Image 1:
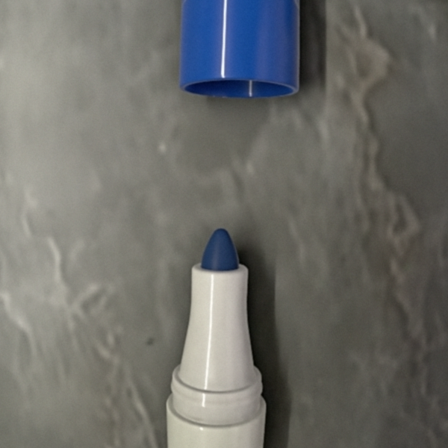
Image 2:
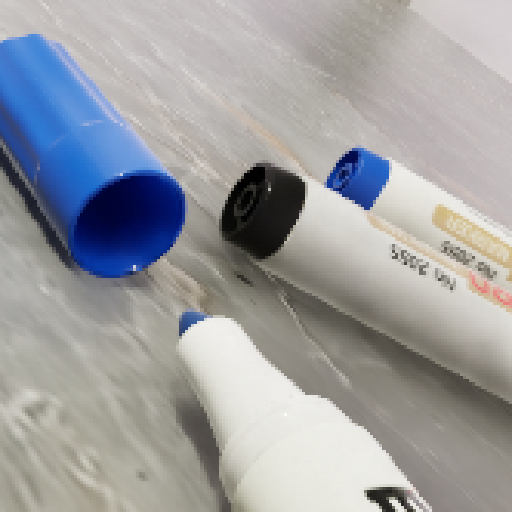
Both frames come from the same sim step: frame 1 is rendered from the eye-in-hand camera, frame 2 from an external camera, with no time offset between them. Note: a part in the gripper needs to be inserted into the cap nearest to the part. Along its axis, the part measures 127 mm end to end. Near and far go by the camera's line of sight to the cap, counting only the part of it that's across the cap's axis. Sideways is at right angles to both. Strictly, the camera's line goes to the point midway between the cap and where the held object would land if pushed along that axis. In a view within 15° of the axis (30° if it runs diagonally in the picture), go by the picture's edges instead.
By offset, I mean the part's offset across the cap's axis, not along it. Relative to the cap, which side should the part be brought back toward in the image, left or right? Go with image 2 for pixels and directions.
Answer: Right

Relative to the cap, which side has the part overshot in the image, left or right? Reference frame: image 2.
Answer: Left

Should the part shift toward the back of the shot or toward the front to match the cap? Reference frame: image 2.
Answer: Toward the back

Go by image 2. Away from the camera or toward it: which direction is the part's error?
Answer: Toward the camera.

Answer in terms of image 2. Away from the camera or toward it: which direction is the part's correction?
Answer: Away from the camera.
